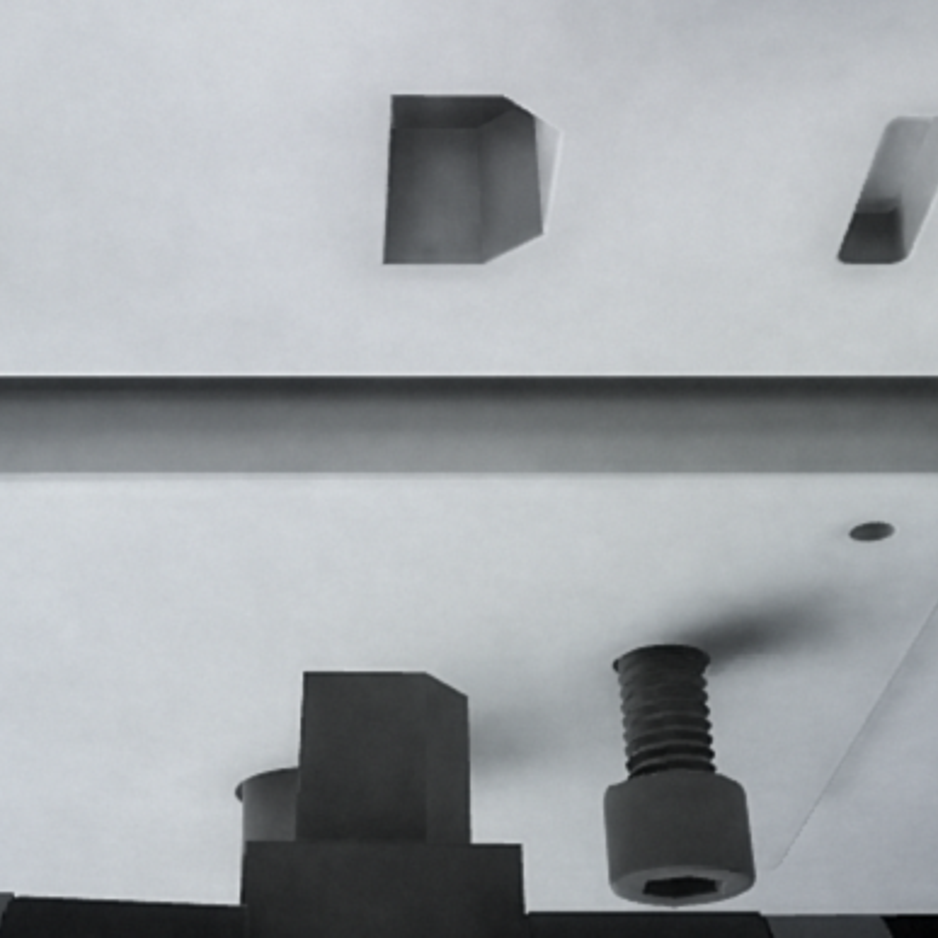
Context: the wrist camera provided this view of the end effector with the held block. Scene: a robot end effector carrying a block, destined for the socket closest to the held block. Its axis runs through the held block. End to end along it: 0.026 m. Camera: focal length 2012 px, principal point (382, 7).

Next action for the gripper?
Tilt the block's rear end 14° farther from the camera, pivoting on its leading end. Move the block 5.5 mm right and 1.5 mm closer to the camera. Then push it straight in.
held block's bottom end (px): (386, 765)
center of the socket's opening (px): (467, 187)
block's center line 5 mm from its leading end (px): (385, 857)
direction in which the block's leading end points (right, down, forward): [0.01, -0.61, 0.79]
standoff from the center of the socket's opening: 34.4 mm
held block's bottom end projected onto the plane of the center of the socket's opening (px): (379, 203)
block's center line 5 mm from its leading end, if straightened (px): (387, 867)
